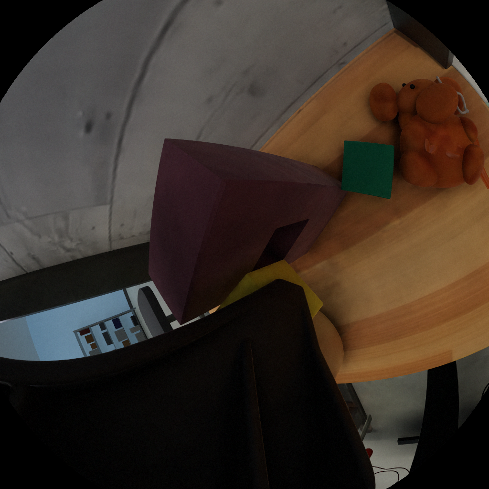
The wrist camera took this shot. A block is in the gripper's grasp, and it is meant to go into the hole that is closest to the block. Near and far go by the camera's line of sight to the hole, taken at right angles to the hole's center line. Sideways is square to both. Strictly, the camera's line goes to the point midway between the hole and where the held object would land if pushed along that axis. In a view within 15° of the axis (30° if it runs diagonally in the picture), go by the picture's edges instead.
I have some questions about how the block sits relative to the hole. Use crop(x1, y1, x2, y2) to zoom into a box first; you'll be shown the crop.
crop(160, 190, 380, 410)
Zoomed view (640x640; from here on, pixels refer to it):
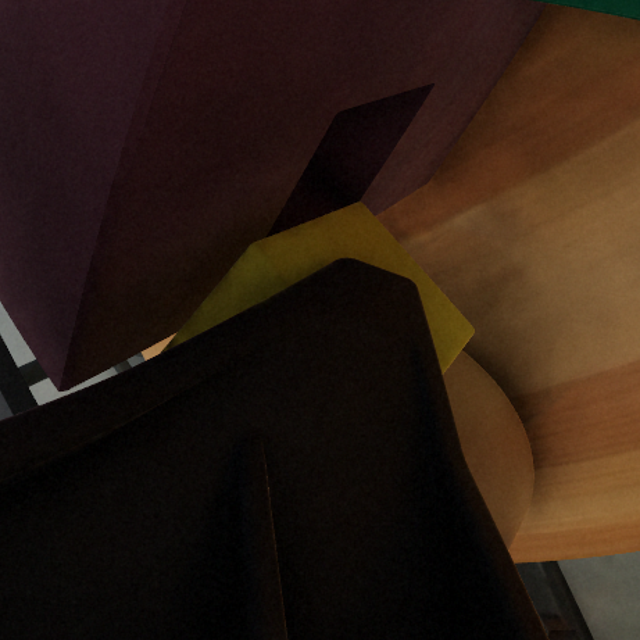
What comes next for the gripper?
Tilt the block's rear end 5° toward the top of the picture and 2° nearer to the camera, pivoting on its leading end. Turn it 8° anticlockwise, as seen from its rear end. Move the block 21.9 mm toward the top of the picture and 5.3 mm further from the camera. Then push it straight in.
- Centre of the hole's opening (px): (347, 172)
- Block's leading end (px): (260, 278)
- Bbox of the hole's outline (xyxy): [247, 82, 436, 268]
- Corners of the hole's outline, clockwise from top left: (337, 112), (436, 82), (353, 210), (247, 268)
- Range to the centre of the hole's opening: 9.5 cm
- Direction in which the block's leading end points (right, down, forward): [-0.60, -0.70, 0.38]
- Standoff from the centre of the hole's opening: 3.6 mm
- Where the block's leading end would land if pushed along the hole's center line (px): (245, 262)
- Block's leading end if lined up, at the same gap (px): (362, 186)
